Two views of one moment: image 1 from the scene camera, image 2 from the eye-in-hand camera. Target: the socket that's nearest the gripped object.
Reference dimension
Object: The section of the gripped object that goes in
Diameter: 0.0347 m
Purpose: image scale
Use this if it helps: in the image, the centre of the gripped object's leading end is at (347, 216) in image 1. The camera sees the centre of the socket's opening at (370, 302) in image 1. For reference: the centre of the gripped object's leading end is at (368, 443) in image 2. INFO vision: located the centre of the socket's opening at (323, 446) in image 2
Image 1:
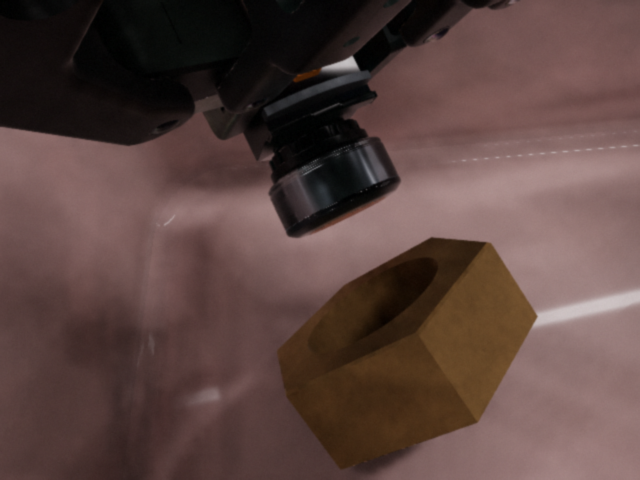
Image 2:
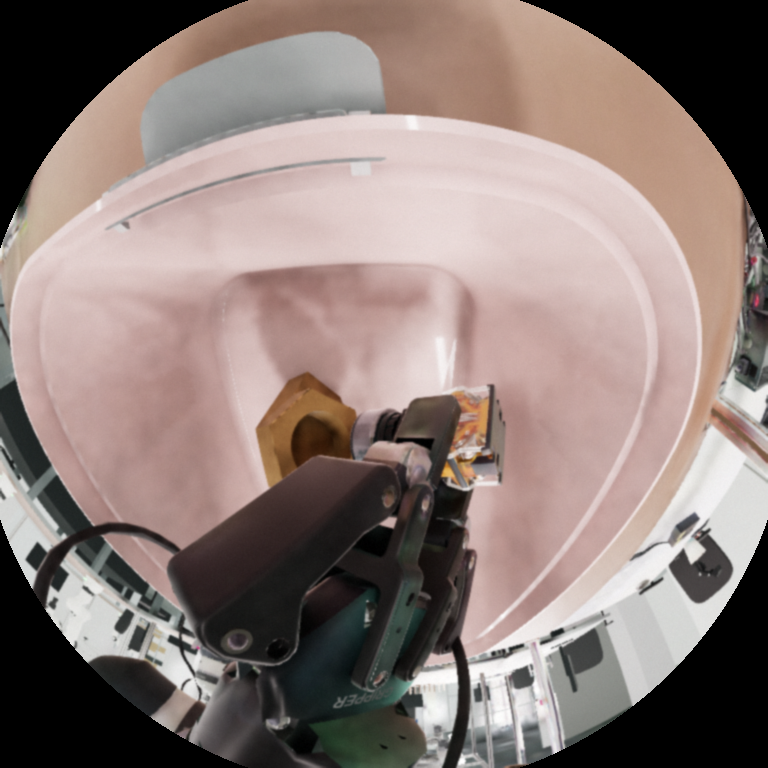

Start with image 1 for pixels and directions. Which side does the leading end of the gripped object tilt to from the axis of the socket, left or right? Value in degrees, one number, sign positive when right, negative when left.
-8
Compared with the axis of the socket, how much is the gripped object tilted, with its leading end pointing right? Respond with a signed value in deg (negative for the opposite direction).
-8
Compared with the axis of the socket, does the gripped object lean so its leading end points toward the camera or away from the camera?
toward
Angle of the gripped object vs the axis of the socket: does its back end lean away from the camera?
yes
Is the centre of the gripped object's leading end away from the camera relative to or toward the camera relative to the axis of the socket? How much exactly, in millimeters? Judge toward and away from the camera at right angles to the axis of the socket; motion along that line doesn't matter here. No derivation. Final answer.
away, 12.6 mm
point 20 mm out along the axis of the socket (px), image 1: (326, 238)
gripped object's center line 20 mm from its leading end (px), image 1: (316, 151)
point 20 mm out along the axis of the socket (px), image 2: (345, 444)
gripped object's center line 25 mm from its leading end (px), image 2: (410, 441)
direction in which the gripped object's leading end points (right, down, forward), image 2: [-0.83, 0.15, 0.53]
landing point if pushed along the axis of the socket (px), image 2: (345, 445)
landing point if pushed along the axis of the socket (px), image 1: (387, 274)
